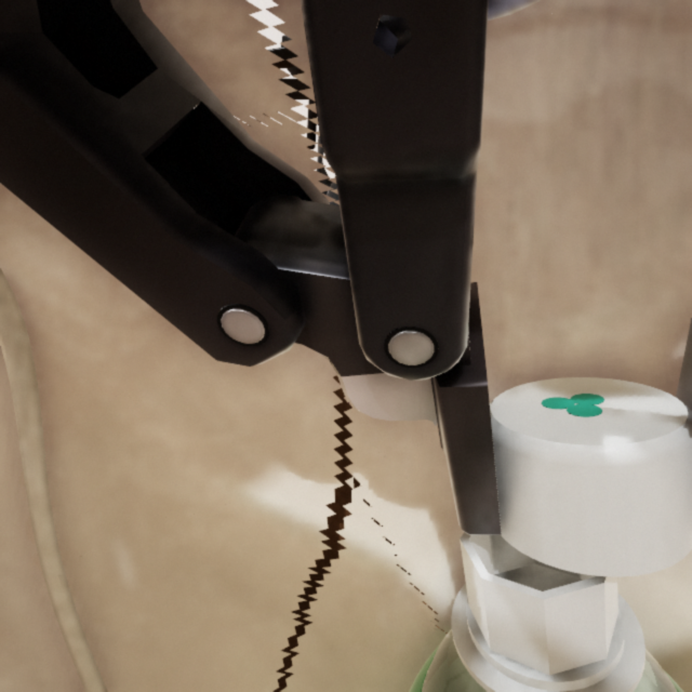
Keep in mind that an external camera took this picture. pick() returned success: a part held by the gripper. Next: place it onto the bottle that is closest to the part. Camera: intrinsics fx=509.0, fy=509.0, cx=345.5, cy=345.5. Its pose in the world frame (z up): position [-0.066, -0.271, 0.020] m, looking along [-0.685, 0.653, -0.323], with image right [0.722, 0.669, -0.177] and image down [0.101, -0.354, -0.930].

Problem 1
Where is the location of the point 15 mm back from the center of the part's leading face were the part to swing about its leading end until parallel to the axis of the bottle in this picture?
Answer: [582, 434]
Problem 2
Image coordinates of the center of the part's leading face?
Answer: [585, 514]
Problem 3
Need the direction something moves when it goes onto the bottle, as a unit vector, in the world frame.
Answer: [0.00, 0.00, -1.00]
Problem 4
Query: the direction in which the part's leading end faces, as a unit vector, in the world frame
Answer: [0.03, -0.10, -0.99]
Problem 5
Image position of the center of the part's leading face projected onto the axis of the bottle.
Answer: [534, 521]
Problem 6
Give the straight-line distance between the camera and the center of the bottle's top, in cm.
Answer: 9.7 cm
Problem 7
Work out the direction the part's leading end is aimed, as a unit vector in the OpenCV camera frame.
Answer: [0.14, 0.96, 0.24]
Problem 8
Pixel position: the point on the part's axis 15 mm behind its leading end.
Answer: [582, 429]
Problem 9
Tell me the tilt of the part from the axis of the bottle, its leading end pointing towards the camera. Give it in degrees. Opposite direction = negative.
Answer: +5.8
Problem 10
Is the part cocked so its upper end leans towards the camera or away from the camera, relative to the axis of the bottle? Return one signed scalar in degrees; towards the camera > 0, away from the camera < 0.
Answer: -5.8
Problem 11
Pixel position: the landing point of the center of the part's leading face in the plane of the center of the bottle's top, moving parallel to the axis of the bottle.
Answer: [585, 532]
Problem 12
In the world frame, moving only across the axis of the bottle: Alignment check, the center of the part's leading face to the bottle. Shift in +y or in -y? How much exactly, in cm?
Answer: -y, 0.56 cm
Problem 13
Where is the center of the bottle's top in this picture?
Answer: [535, 539]
